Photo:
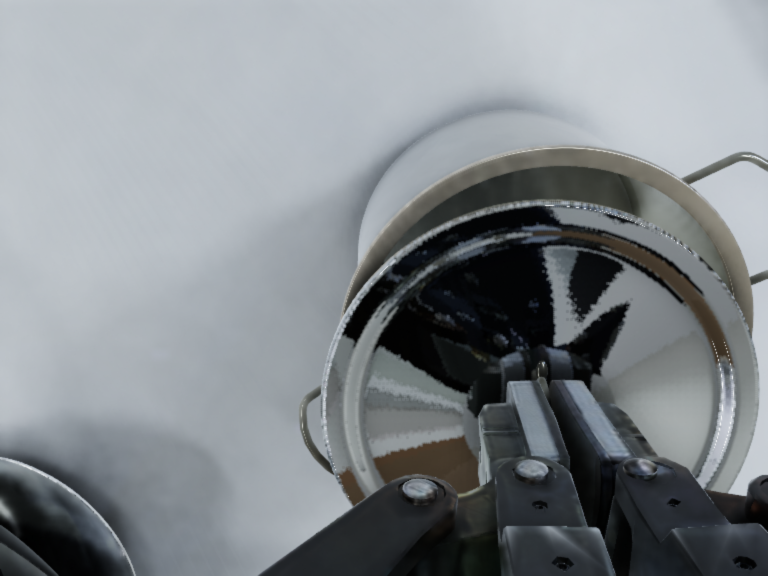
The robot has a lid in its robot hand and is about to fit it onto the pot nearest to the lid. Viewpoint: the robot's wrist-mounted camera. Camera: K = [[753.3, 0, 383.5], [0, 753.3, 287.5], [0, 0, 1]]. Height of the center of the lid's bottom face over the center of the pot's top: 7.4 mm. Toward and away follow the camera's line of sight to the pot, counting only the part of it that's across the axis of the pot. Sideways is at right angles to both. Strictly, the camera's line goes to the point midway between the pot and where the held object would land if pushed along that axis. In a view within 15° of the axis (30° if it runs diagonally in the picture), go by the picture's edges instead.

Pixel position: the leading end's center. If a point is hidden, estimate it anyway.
(535, 410)

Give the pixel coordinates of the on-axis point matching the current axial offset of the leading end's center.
(552, 366)

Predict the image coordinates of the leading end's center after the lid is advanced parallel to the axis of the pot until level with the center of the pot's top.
(529, 393)

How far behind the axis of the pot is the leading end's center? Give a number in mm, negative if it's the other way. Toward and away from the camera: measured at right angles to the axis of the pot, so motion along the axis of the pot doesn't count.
9.7

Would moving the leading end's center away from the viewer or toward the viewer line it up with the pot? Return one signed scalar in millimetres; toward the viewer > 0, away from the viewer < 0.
9.7

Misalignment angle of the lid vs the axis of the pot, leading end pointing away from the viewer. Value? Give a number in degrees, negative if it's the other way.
7

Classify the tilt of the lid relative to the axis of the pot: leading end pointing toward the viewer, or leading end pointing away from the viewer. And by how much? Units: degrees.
7 deg away

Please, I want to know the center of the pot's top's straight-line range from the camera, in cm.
18.2 cm

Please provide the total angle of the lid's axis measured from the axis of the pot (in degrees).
7
